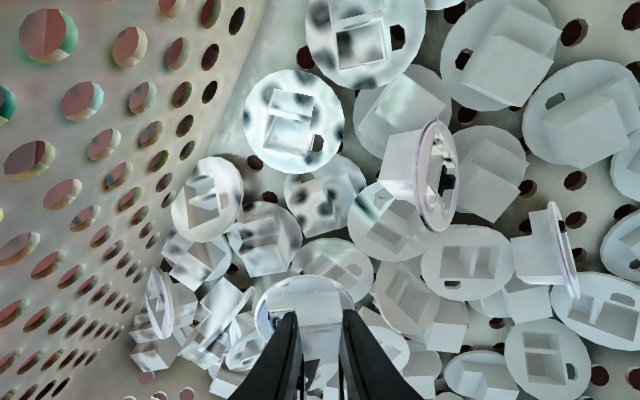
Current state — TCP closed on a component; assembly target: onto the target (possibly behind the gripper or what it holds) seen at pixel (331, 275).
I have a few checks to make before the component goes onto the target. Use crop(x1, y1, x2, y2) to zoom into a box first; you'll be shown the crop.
crop(210, 140, 440, 370)
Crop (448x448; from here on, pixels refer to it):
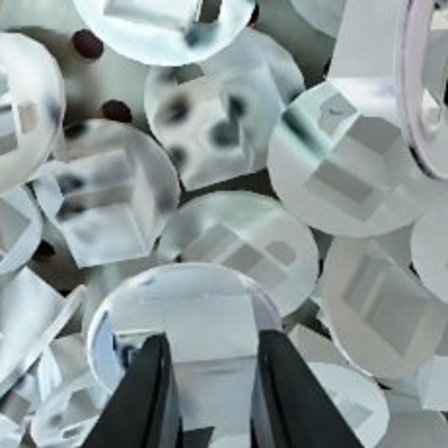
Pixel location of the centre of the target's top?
(236,263)
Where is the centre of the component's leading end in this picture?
(185,335)
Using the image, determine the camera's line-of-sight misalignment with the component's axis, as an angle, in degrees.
43°
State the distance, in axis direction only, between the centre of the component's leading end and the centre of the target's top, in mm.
21.2 mm
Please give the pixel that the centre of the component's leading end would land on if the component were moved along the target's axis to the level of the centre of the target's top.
(201,258)
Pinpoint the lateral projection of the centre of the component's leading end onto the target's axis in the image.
(227,341)
